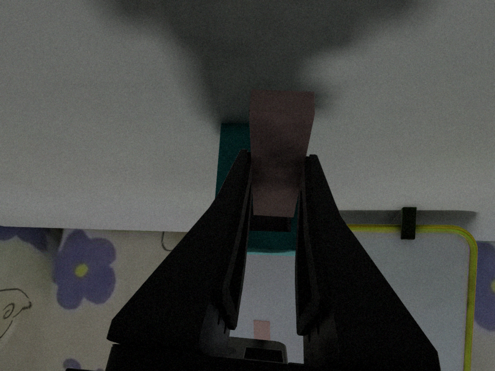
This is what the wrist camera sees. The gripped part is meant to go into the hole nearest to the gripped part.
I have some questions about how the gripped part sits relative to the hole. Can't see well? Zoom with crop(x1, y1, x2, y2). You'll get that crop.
crop(210, 120, 340, 250)
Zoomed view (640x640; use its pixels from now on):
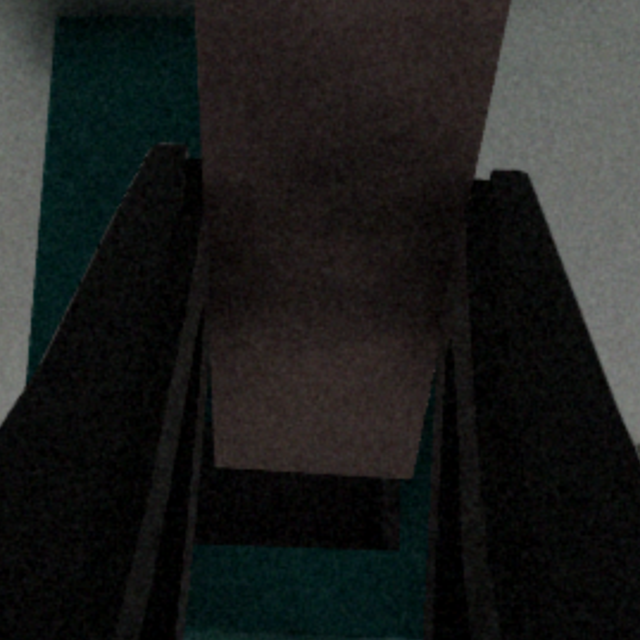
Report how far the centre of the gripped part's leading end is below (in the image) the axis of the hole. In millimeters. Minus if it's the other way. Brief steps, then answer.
Leading end at (315, 433), hole at (282, 484)
Gap along the axis ≈ 14.3 mm
Pushed straight in, it lands at (315, 466)
Its miss has a component of 17.6 px toward the top of the picture
Scale that way ≈ 8.96 px/mm
Offset = 17.6 / 8.96 = 2.0 mm
Answer: -2.0
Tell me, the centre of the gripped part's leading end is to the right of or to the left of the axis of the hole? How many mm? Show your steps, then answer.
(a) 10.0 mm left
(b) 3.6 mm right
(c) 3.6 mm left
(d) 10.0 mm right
Leading end at (315, 433), hole at (282, 484)
Gap along the axis ≈ 14.3 mm
Pushed straight in, it lands at (315, 466)
Its miss has a component of 32.9 px to the right
Scale that way ≈ 9.22 px/mm
Offset = 32.9 / 9.22 = 3.6 mm
Answer: b
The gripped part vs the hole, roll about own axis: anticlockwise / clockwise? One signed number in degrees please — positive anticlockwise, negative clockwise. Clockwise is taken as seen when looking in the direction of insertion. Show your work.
Across its leading end, its midline runs from (218, 427) to (412, 438)
Matched to the hole, that would run from (218, 429) to (412, 436)
So it's rolled about 1° clockwise
Answer: -1
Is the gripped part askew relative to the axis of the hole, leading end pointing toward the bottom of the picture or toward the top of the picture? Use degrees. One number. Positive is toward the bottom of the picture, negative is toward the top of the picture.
10
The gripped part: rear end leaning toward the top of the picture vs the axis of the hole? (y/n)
yes
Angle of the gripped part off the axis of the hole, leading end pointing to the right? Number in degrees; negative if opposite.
-2
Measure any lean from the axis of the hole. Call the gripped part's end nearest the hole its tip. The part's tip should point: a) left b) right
b
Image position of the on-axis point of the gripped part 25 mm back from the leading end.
(324, 312)
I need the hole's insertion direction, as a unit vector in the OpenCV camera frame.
[0.07, 0.32, 0.94]
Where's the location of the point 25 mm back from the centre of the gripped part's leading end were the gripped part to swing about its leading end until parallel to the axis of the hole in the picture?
(315, 359)
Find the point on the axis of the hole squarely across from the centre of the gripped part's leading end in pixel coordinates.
(279, 452)
